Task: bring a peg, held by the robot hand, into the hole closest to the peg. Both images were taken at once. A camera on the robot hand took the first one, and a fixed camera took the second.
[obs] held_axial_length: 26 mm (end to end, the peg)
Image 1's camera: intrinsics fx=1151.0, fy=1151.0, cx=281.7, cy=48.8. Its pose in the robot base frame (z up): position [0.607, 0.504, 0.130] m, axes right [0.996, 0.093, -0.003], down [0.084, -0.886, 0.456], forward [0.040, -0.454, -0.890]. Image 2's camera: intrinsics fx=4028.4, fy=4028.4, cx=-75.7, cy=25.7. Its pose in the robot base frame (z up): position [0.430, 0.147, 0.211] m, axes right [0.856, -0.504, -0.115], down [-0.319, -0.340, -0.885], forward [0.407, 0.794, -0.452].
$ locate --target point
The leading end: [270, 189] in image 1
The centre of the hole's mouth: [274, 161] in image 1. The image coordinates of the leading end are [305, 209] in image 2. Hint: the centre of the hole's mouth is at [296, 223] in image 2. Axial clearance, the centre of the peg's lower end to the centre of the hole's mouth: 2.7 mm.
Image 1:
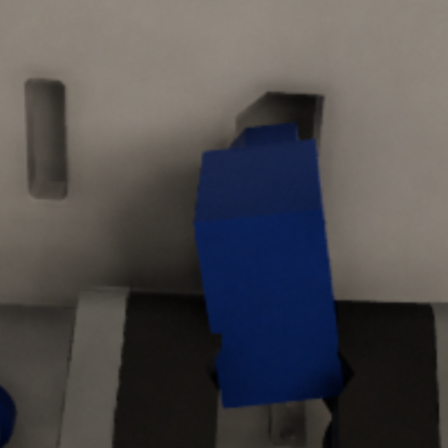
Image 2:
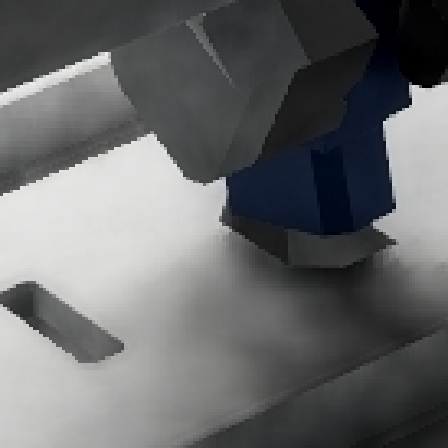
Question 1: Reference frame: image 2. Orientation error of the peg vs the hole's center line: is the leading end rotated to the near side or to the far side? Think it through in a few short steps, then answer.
Leading end at [305, 209]
10 mm back along its center line: [289, 113]
If it were straight, that would be at [297, 118]
The difference has a component of 5.9 px to the far side
At about 5.08 px/mm, that's 5.9 / 5.08 = 1.2 mm
Its rear end leans asin(1.2 / 10) = 7° that way, so its leading end points to the near side
Answer: Near side
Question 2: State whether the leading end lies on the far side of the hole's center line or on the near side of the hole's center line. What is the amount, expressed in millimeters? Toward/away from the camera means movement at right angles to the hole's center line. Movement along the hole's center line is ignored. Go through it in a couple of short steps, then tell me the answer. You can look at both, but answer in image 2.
Image 2: leading end at [305, 209], hole at [296, 223]
Image 1: leading end at [270, 189], hole at [274, 161]
Let g be the gap along the axis, d the offset away from image 2's camera, and s the offset to the right in image 2
s ≈ 0.9 mm
In image 2 it looks 1.3 mm out along the axis: 0.86 g + 0.5 d = 1.3
In image 1 it looks 3.3 mm out along the axis: 0.54 g - 0.67 d + 0.51 s = 3.3
Solving: g = 2.7 mm, d = -2.1 mm
Answer: 2.1 mm to the near side
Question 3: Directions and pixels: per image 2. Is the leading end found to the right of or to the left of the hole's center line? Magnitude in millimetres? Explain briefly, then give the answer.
Leading end at [305, 209], hole at [296, 223]
Gap along the axis ≈ 2.7 mm
Pushed straight in, it lands at [307, 233]
Its miss has a component of 9.9 px right
Scale that way ≈ 10.44 px/mm
Offset = 9.9 / 10.44 = 0.9 mm
Answer: 0.9 mm right
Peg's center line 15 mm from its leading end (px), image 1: [270, 253]
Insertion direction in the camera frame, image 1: [0.00, -0.46, 0.89]
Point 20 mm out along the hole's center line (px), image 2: [281, 40]
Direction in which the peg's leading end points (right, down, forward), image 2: [0.18, 0.92, 0.34]
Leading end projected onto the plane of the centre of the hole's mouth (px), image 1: [270, 177]
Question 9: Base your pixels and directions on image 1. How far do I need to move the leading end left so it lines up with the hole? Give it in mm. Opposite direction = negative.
-0.5
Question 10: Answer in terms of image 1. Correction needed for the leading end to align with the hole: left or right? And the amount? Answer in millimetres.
0.5 mm right
